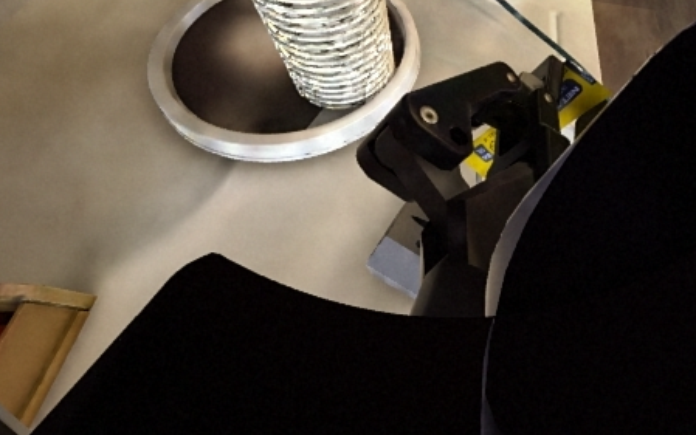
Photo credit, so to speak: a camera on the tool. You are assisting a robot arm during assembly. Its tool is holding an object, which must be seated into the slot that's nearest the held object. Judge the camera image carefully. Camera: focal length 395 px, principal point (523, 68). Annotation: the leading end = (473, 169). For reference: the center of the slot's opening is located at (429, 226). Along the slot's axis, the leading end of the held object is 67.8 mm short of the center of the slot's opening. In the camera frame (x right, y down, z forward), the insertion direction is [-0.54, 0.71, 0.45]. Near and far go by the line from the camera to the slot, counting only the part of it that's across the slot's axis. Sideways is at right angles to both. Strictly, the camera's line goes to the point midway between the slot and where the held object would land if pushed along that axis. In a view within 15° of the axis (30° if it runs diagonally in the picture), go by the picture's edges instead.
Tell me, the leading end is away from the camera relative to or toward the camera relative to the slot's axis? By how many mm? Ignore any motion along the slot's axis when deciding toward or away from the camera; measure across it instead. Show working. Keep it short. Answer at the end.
Leading end at (473, 169), slot at (429, 226)
Gap along the axis ≈ 67.8 mm
Pushed straight in, it lands at (426, 227)
Its miss has a component of 2.2 px toward the camera
Scale that way ≈ 1.24 px/mm
Offset = 2.2 / 1.24 = 1.8 mm
Answer: toward, 1.8 mm
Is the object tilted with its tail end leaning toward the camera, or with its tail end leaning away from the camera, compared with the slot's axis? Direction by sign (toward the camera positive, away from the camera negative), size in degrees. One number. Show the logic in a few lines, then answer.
Leading end at (473, 169)
50 mm back along its center line: (526, 127)
If it were straight, that would be at (516, 116)
The difference has a component of 1.5 px toward the camera
At about 0.97 px/mm, that's 1.5 / 0.97 = 1.5 mm
Its tail end leans asin(1.5 / 50) = 2° that way, so its leading end points away from the camera
Answer: 2
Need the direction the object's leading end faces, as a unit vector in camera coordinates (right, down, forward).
[-0.65, 0.59, 0.48]
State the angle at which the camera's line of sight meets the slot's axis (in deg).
39°
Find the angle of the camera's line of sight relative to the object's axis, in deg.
47°
